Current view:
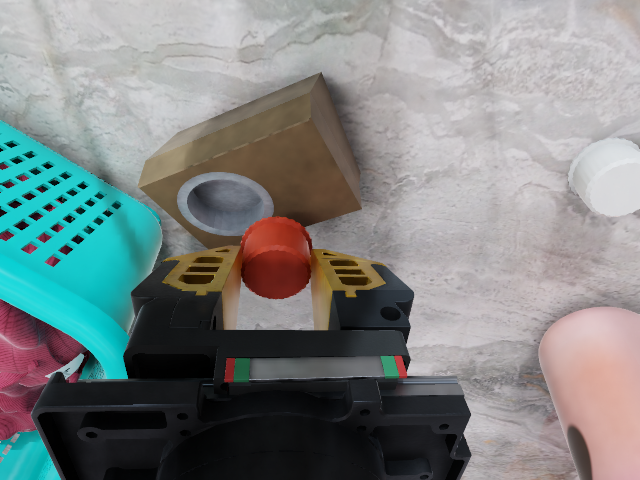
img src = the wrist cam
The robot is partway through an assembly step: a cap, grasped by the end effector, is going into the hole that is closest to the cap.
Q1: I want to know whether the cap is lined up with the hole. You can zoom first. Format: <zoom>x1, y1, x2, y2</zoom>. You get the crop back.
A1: <zoom>150, 100, 460, 410</zoom>
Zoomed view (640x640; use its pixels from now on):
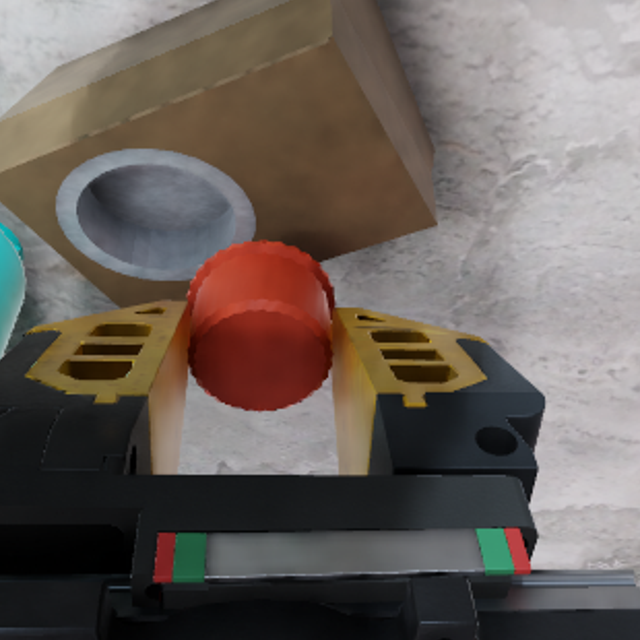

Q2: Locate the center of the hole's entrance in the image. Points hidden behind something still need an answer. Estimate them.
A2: [157, 220]

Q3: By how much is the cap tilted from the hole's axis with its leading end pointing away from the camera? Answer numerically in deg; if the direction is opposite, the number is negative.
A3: 18

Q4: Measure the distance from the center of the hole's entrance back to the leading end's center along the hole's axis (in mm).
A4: 17 mm

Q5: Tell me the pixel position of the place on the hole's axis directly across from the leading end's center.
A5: [149, 280]

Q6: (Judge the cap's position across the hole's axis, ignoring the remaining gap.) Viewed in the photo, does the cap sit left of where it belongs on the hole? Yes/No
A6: No

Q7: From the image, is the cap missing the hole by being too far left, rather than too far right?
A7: No

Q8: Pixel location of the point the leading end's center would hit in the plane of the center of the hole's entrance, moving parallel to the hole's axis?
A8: [264, 243]

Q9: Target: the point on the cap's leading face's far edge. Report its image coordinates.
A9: [254, 359]

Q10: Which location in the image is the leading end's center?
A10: [262, 302]

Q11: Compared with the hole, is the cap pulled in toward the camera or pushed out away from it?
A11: Pushed out

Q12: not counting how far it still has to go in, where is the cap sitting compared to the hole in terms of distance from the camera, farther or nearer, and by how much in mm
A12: farther, 5 mm

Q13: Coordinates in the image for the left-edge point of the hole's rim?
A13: [76, 213]

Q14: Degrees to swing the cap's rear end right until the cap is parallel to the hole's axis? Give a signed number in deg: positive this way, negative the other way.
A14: 1

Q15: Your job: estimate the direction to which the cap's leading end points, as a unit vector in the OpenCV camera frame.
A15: [-0.07, -0.57, 0.82]
